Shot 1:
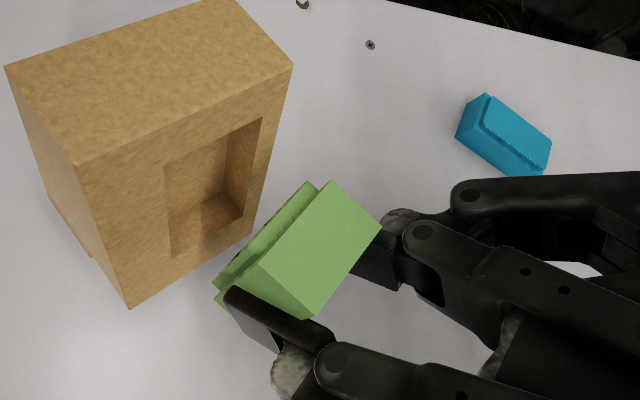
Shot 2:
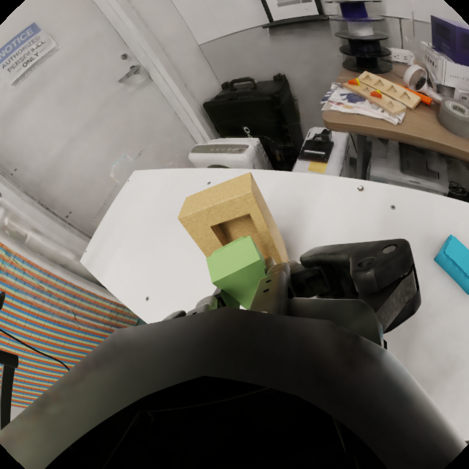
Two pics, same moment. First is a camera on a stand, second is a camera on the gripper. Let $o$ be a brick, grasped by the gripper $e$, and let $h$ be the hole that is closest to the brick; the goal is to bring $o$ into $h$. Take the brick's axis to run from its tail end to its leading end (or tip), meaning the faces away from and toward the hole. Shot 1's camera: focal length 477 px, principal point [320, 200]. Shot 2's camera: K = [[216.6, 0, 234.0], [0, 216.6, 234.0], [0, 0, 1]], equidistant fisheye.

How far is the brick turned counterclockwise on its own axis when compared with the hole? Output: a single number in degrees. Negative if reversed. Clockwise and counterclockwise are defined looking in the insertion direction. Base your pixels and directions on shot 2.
1
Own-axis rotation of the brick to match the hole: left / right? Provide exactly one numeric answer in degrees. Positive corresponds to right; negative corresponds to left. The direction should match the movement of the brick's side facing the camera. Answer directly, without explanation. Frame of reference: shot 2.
1
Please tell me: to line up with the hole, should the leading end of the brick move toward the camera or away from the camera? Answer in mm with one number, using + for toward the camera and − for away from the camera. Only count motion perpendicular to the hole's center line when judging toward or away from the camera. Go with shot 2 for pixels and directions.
-5.0
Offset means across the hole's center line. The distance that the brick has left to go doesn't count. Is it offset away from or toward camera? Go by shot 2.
Toward
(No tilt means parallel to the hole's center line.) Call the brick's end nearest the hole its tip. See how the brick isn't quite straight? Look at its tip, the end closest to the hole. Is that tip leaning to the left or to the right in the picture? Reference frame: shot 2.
Left
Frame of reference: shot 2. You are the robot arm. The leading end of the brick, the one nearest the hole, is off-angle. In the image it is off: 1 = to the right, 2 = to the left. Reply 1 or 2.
2
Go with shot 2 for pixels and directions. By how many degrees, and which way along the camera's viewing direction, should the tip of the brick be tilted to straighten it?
6° away from the camera
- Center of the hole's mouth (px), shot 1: [211, 196]
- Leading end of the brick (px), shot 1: [253, 237]
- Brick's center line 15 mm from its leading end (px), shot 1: [288, 269]
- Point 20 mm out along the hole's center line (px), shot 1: [247, 241]
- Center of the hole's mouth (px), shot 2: [245, 248]
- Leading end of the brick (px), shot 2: [243, 264]
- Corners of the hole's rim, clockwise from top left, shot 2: [210, 226], [249, 213], [275, 267], [242, 275]
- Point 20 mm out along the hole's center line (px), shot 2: [245, 266]
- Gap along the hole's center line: 21.4 mm
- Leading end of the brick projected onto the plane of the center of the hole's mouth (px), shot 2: [244, 244]
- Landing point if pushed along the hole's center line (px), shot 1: [214, 187]
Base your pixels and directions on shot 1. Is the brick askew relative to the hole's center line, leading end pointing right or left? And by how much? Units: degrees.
Left, 9°
